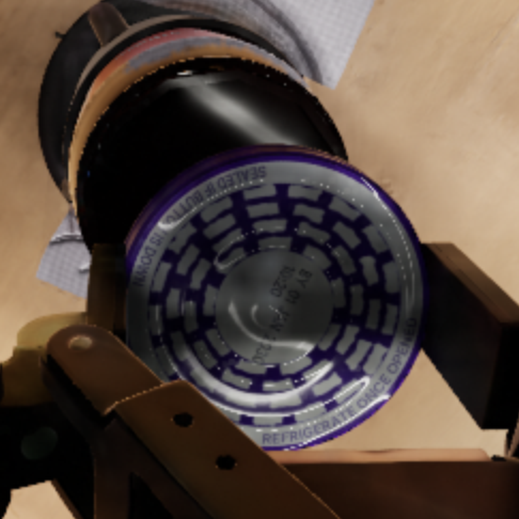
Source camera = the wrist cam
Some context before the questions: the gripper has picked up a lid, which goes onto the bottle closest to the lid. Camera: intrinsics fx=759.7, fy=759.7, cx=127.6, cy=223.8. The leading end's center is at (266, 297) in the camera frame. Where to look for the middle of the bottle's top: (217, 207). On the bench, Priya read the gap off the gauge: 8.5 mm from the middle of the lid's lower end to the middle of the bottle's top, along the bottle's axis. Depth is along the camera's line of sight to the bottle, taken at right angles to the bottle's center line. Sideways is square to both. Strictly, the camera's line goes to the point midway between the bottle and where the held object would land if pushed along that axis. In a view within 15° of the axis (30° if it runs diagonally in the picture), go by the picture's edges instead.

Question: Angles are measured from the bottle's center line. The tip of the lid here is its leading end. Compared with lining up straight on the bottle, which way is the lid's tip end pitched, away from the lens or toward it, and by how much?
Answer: Away from the lens, 4°
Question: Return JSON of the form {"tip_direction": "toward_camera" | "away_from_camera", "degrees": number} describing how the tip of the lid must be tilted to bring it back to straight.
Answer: {"tip_direction": "toward_camera", "degrees": 4}
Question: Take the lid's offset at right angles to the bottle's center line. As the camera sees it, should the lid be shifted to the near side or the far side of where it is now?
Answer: the near side
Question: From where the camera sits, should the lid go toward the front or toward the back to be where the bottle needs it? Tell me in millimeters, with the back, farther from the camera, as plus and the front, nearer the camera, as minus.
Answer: -20.8 mm
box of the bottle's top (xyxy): [84, 71, 350, 330]
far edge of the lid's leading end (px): (329, 423)
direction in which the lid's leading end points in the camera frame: [-0.02, -0.20, 0.98]
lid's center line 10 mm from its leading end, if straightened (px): (275, 314)
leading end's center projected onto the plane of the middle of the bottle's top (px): (260, 283)
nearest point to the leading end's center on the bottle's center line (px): (222, 217)
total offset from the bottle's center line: 20.9 mm
